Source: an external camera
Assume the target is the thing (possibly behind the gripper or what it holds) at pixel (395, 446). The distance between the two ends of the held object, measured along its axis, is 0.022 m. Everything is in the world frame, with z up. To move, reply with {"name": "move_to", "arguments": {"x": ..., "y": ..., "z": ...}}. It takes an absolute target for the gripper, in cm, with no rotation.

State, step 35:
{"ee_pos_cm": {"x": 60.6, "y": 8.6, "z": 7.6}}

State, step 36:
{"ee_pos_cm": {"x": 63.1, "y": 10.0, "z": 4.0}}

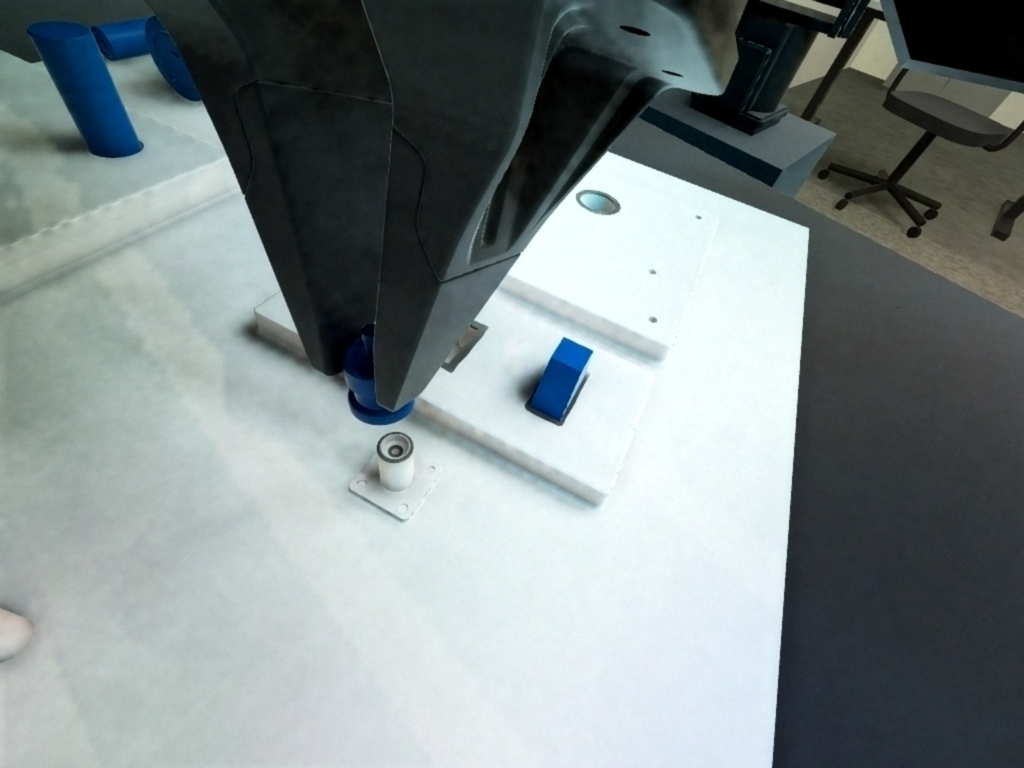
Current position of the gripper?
{"x": 63.1, "y": 10.0, "z": 4.0}

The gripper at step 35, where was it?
{"x": 60.6, "y": 8.6, "z": 7.6}
